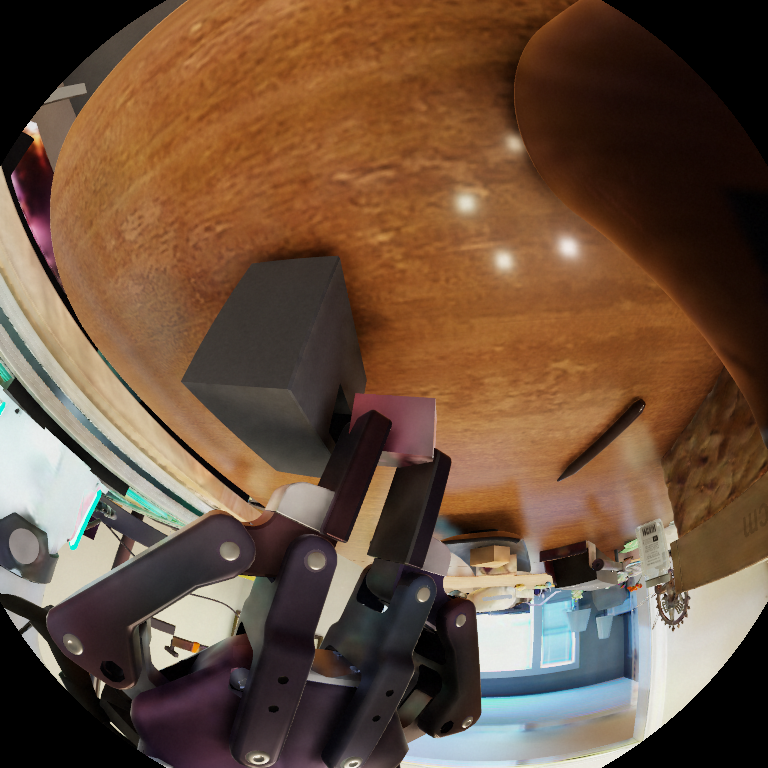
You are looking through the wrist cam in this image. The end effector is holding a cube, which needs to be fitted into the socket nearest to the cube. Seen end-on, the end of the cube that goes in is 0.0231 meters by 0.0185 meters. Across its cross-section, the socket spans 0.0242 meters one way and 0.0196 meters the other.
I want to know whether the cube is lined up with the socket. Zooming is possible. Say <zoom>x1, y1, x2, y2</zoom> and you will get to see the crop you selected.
<zoom>300, 340, 520, 560</zoom>
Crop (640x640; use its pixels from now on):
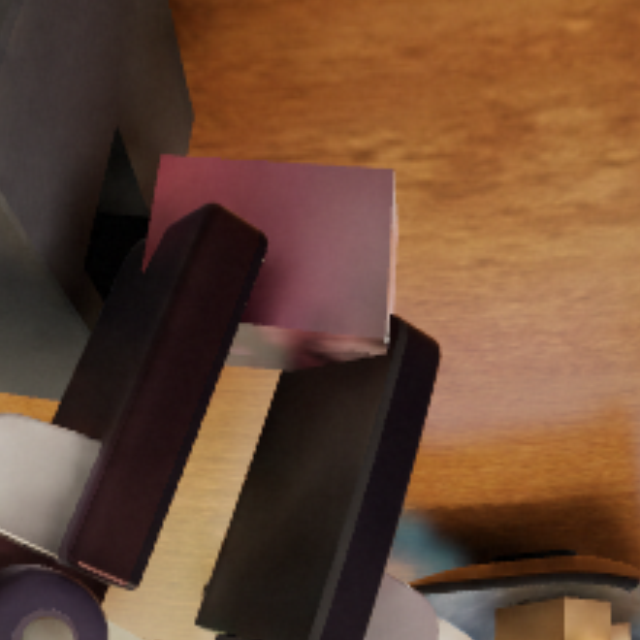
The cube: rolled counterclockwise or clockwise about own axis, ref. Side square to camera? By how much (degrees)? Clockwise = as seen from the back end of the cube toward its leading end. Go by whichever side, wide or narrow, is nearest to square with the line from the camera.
clockwise, 19°
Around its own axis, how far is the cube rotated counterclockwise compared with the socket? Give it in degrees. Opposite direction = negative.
6
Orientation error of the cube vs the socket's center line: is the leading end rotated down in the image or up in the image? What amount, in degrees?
0°
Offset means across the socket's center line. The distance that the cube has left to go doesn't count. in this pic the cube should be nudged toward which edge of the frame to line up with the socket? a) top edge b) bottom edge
a
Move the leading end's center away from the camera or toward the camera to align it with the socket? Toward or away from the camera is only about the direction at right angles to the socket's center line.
away
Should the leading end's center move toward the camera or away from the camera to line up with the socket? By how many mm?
away, 7.9 mm
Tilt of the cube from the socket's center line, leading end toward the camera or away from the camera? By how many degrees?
away, 1°
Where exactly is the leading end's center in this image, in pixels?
(169, 265)
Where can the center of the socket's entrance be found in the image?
(121, 238)
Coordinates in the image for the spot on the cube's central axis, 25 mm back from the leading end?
(381, 279)
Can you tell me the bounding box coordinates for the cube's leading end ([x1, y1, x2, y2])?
[135, 154, 195, 361]
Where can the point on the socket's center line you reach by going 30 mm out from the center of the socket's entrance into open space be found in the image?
(354, 255)
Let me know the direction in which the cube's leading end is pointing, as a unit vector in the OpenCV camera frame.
[-0.99, -0.04, 0.16]
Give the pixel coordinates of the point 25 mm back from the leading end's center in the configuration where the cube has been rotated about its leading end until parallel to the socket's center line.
(381, 280)
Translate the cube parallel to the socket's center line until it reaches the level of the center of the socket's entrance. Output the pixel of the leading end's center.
(102, 259)
